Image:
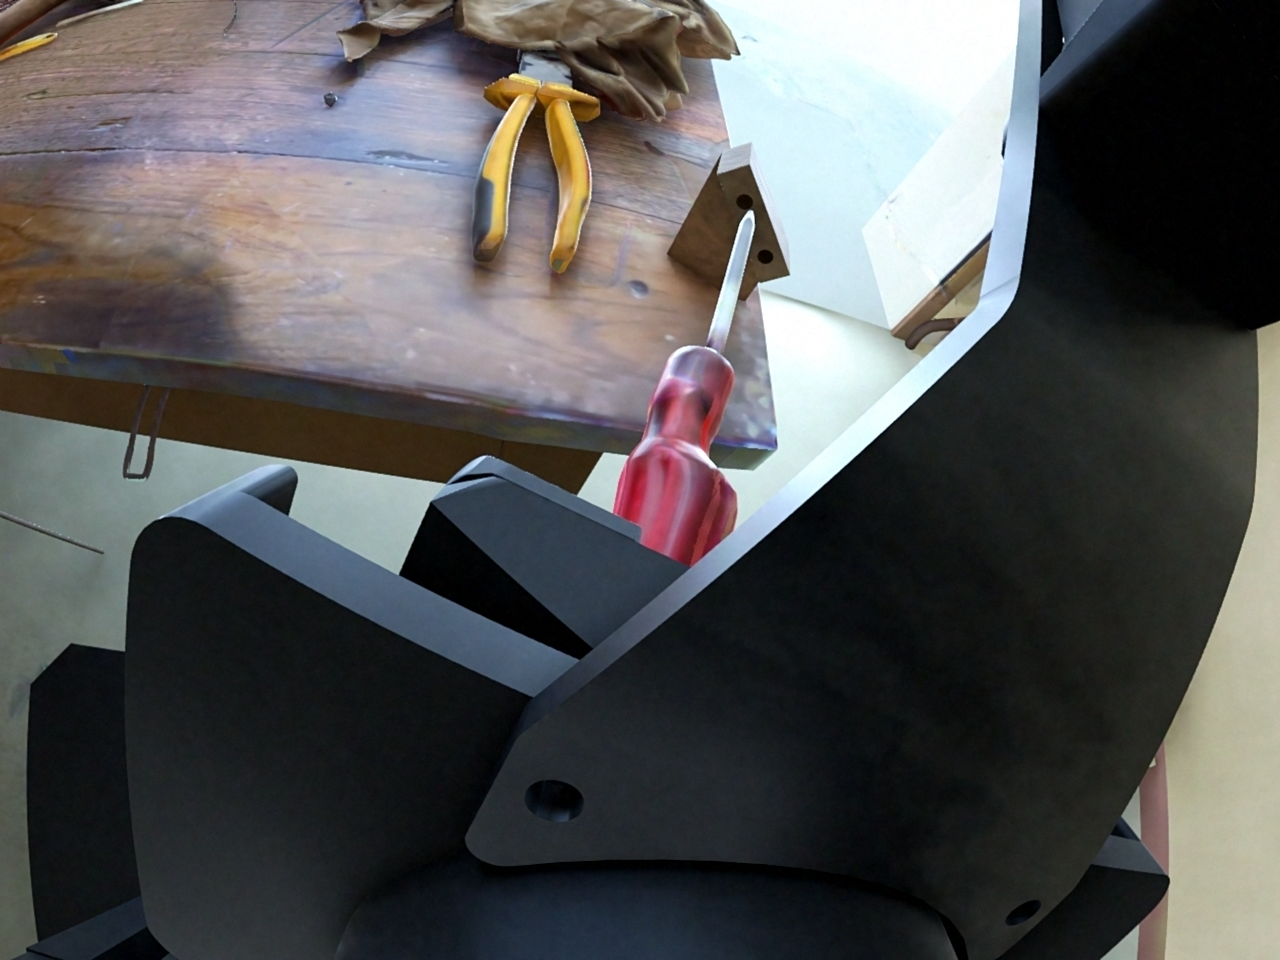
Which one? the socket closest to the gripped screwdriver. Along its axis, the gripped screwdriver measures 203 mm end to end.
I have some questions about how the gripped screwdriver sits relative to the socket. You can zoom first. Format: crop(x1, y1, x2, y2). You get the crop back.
crop(720, 170, 820, 270)
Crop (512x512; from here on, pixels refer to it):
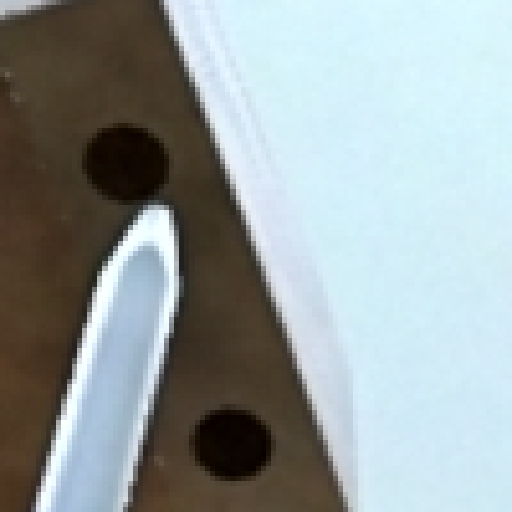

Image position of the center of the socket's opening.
(126, 164)

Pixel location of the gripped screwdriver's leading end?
(157, 218)

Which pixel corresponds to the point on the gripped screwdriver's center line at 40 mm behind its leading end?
(78, 479)

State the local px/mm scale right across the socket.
12.8

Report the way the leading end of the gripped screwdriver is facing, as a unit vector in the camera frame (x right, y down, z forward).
[0.27, -0.77, 0.59]

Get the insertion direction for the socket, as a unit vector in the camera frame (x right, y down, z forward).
[0.17, -0.69, 0.70]

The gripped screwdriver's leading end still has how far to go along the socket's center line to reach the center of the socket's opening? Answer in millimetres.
4.7 mm

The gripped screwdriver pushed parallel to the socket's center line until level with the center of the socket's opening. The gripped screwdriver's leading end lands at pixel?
(159, 198)

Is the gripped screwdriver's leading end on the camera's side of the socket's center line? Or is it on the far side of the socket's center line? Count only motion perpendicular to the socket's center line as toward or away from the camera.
Far side

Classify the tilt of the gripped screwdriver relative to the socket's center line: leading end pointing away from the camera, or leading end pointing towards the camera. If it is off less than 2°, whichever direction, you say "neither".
Towards

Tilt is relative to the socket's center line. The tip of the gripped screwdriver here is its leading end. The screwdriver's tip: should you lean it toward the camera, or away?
away

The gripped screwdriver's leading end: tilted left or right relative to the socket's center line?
Right
